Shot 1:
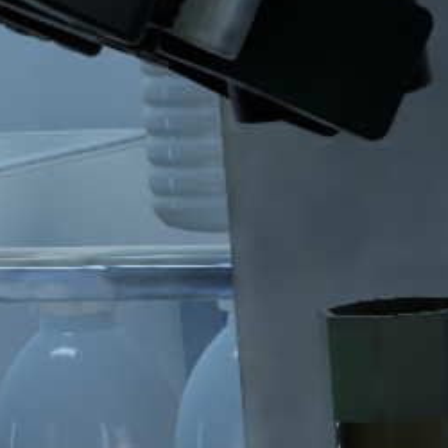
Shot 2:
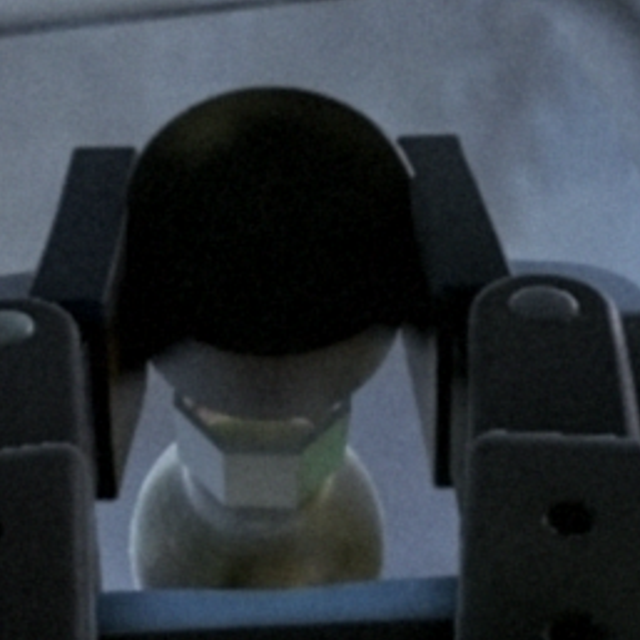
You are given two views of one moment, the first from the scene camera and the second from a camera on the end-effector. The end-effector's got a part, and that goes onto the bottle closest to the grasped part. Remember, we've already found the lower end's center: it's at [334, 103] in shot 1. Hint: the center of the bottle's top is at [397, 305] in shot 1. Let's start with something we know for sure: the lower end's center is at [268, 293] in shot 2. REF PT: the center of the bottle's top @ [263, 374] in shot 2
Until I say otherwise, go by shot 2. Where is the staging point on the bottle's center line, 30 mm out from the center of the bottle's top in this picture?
[264, 246]

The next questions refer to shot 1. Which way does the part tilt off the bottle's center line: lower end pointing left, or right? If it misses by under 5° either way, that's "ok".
Right

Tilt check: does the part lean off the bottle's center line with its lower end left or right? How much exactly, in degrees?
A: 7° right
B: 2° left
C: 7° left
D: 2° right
A

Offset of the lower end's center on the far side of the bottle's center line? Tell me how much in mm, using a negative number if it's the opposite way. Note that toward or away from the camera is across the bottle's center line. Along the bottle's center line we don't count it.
-2

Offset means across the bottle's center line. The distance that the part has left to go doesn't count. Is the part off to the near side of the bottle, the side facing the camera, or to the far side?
near

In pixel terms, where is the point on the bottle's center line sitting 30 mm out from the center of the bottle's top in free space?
[385, 111]

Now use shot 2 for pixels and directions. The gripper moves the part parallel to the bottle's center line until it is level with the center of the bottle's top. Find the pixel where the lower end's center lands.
[266, 426]

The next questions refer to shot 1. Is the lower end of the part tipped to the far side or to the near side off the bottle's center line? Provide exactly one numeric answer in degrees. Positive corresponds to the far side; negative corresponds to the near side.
1

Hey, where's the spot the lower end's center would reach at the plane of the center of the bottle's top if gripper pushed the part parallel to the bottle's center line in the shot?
[348, 309]

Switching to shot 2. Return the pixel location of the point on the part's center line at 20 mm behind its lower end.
[269, 204]

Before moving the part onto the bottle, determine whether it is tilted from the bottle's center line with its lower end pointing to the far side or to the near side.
Far side

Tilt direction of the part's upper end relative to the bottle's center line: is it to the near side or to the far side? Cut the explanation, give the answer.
Near side
